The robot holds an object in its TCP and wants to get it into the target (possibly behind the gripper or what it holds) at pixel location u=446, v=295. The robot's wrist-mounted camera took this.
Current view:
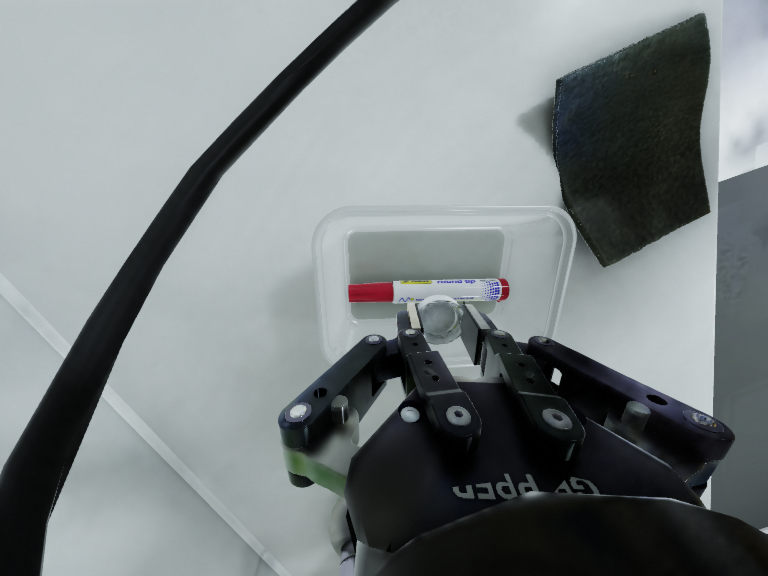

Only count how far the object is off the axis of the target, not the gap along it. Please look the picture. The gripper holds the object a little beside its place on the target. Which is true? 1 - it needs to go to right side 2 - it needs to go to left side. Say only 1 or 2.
1

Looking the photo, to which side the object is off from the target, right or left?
Left

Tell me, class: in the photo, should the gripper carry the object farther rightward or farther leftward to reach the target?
It should carry it farther rightward.

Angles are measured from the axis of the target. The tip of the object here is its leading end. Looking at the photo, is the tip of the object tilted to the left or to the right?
To the right.

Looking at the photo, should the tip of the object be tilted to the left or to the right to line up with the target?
To the left.

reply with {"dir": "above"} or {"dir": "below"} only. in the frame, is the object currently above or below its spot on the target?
{"dir": "below"}
